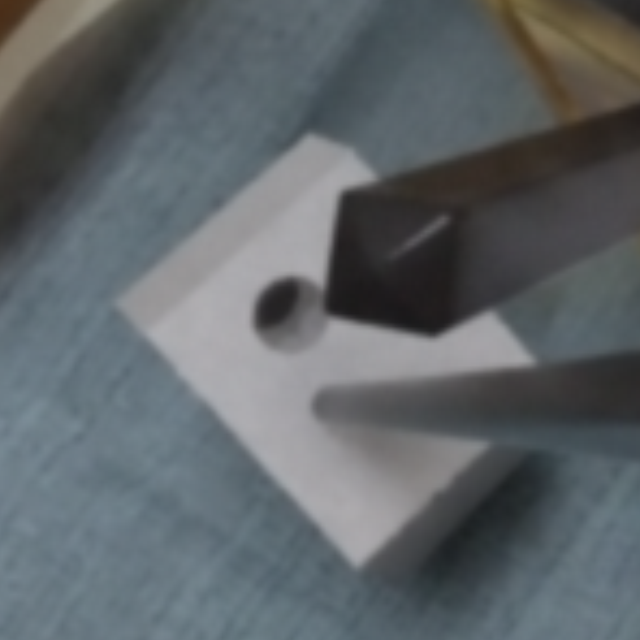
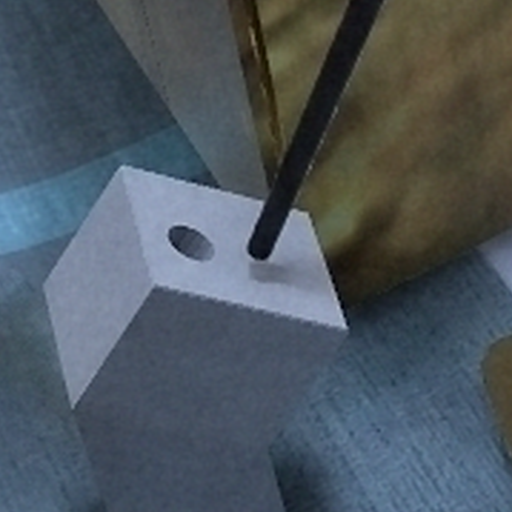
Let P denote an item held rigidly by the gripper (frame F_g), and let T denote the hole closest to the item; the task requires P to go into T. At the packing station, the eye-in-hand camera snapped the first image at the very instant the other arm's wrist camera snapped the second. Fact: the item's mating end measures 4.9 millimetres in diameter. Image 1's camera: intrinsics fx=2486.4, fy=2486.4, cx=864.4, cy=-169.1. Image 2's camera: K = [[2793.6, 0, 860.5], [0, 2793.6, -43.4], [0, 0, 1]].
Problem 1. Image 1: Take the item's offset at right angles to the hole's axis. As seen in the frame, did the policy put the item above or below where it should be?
Below

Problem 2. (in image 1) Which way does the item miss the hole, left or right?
right

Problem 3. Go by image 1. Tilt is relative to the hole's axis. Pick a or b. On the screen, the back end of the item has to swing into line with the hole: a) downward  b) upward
a
